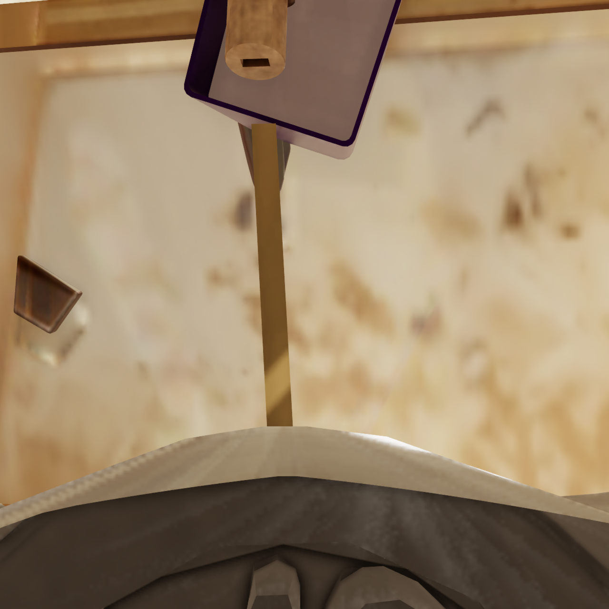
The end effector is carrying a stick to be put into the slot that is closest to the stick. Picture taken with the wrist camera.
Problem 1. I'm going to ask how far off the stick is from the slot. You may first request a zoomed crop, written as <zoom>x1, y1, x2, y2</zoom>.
<zoom>160, 40, 390, 270</zoom>
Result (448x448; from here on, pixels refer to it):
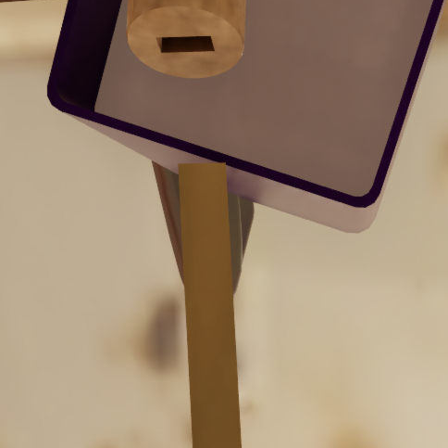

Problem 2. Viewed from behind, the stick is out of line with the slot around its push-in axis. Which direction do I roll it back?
Counterclockwise

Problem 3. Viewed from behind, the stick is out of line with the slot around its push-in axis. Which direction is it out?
Clockwise

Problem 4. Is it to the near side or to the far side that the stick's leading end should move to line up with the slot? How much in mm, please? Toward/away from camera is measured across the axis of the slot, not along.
2 mm to the far side

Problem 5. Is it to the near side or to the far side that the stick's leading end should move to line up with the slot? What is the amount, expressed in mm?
2 mm to the far side

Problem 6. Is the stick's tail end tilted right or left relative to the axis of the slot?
right

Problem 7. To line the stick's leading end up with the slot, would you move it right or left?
left

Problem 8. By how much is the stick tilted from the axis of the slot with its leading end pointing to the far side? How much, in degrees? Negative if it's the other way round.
-1

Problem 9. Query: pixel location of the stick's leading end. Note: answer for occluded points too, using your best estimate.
(201, 166)

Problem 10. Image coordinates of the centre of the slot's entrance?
(185, 44)

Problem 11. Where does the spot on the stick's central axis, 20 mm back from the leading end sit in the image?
(207, 269)

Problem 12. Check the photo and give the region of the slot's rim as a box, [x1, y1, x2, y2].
[155, 35, 214, 52]

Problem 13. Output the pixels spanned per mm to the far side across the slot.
3.2

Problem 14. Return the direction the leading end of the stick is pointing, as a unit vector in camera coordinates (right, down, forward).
[-0.06, -0.99, 0.08]

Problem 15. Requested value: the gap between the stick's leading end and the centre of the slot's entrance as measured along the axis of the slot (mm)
26

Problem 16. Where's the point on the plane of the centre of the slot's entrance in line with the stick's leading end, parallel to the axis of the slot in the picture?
(207, 38)
